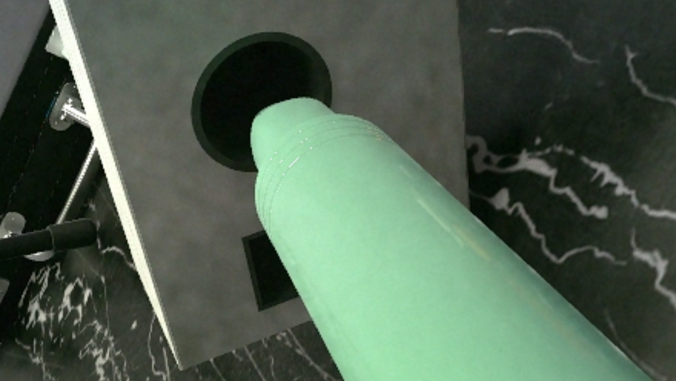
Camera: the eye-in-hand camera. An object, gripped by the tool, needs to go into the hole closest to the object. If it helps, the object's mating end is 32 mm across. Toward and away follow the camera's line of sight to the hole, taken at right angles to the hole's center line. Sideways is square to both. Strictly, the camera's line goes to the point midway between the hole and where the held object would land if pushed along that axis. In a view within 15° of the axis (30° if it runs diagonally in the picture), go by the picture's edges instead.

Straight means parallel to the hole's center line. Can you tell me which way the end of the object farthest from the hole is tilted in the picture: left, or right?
Left

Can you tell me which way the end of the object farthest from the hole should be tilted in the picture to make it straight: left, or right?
Right

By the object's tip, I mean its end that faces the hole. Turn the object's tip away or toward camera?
toward

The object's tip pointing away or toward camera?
away

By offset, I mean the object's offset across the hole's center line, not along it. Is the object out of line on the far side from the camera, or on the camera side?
On the camera side, 1.6 mm.

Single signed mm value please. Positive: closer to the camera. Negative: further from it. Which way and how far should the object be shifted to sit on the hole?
-1.6
